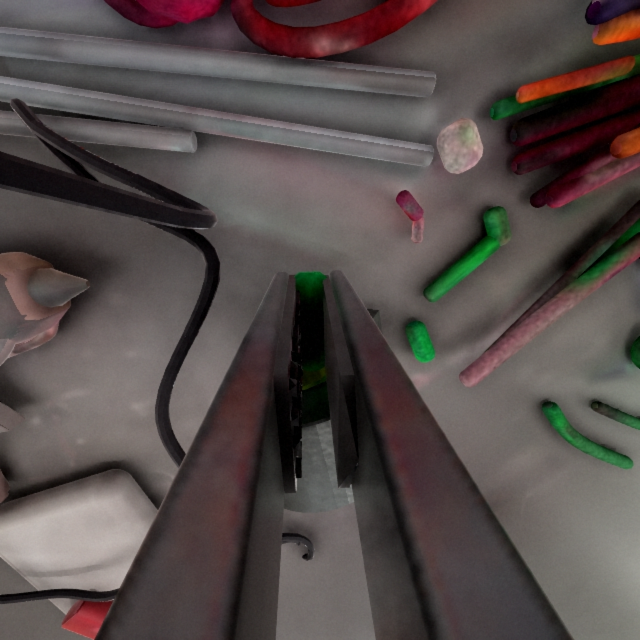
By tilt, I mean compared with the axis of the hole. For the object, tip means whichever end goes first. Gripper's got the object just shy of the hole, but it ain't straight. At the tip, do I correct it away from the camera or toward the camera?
Away
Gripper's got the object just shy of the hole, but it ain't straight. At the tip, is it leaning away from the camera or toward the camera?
Toward
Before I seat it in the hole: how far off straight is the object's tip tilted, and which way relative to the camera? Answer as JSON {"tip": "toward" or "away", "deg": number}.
{"tip": "toward", "deg": 6.9}
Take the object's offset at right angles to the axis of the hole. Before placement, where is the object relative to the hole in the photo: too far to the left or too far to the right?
It's too far to the right.
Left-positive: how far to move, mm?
3 mm
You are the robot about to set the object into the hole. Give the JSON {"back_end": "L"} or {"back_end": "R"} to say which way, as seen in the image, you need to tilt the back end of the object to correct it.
{"back_end": "L"}
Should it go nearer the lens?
No
